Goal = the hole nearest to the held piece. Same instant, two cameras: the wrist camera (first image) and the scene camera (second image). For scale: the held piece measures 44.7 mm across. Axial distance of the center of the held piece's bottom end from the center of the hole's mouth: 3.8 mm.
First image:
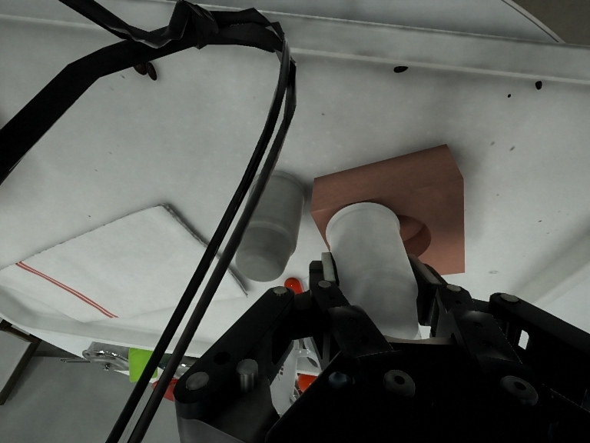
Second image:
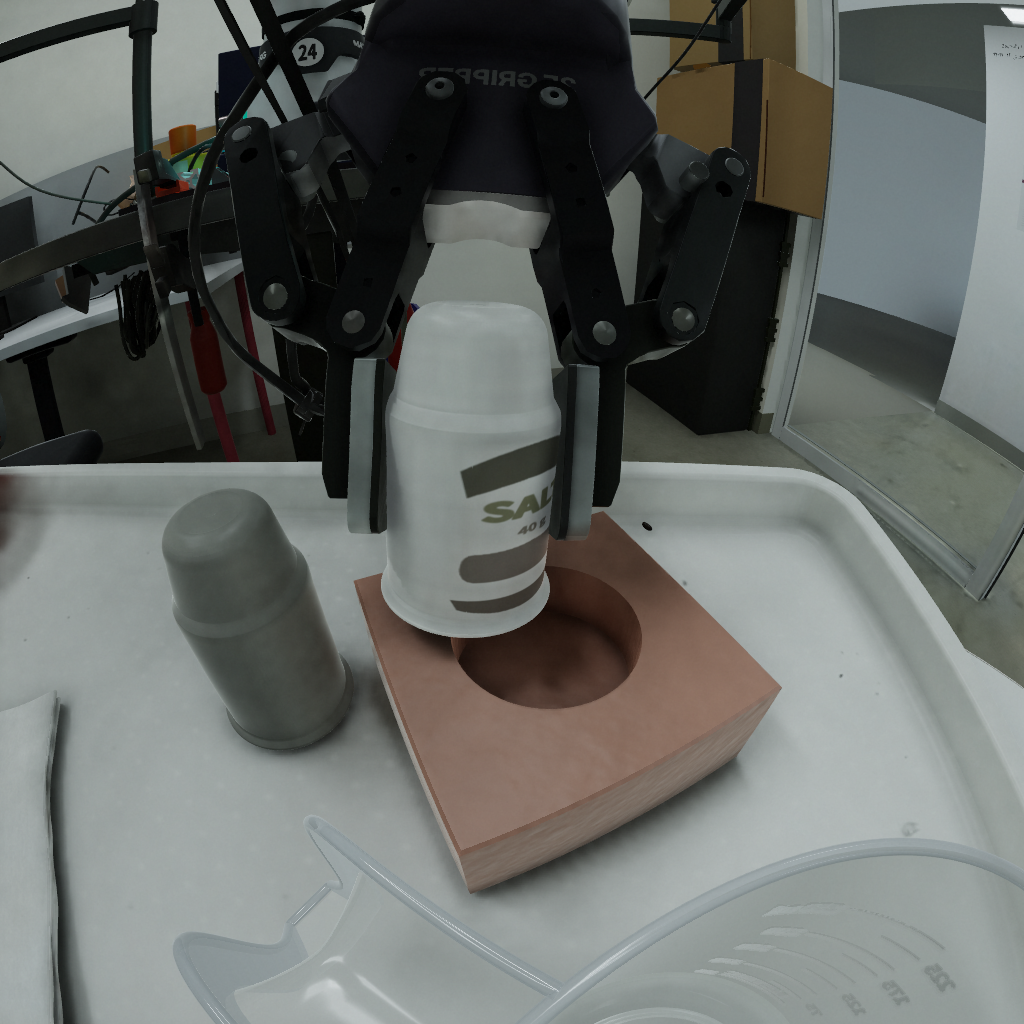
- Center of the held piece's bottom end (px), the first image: (361, 230)
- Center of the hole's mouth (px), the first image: (390, 241)
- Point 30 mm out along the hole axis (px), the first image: (396, 280)
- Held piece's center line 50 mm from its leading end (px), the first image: (375, 296)
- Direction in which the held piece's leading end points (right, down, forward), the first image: [0.05, -0.62, 0.79]
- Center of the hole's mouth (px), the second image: (547, 628)
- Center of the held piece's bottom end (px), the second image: (465, 586)
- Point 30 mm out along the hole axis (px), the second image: (554, 535)
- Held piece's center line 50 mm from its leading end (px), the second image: (473, 403)
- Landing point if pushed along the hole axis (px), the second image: (466, 597)
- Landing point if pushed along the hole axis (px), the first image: (361, 226)
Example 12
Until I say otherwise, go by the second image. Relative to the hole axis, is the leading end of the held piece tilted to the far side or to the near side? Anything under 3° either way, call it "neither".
Near side
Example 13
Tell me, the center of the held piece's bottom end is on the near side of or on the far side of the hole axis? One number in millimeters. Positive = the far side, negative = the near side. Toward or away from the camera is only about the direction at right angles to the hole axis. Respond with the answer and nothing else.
11.5
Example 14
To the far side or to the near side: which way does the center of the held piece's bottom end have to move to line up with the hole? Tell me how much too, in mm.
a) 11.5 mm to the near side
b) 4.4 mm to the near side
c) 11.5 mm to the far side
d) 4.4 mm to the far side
a
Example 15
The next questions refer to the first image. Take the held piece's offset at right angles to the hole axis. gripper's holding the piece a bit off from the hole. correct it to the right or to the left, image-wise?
to the right
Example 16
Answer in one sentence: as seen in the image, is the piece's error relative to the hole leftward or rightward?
Its error is leftward.
